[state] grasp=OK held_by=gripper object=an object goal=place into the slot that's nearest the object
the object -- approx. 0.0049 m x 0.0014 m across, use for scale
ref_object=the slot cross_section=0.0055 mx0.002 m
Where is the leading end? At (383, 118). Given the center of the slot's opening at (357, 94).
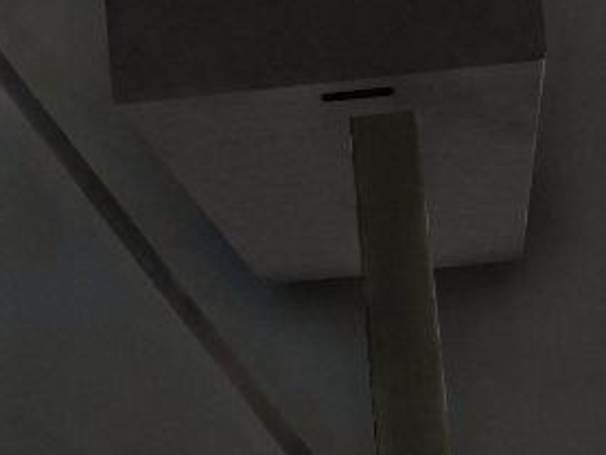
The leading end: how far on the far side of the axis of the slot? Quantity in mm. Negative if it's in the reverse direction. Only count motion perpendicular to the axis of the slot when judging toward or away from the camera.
-4.2
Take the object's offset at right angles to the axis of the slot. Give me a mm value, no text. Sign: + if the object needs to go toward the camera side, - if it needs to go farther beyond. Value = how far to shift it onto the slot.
-4.2
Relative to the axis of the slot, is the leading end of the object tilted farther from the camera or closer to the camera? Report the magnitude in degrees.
Farther, 13.9°
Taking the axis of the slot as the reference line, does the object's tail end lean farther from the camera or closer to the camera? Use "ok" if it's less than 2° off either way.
Closer
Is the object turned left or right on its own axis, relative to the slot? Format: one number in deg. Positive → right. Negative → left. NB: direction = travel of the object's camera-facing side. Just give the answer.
0.3
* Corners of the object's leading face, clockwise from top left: (348, 117), (416, 109), (418, 119), (350, 127)
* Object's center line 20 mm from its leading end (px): (407, 380)
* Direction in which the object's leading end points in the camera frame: [-0.08, -0.95, 0.29]
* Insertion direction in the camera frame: [-0.08, -1.00, 0.05]
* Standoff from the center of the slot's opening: 3.3 mm
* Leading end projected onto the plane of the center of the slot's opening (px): (379, 72)
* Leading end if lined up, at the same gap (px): (360, 138)
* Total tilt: 13.9°
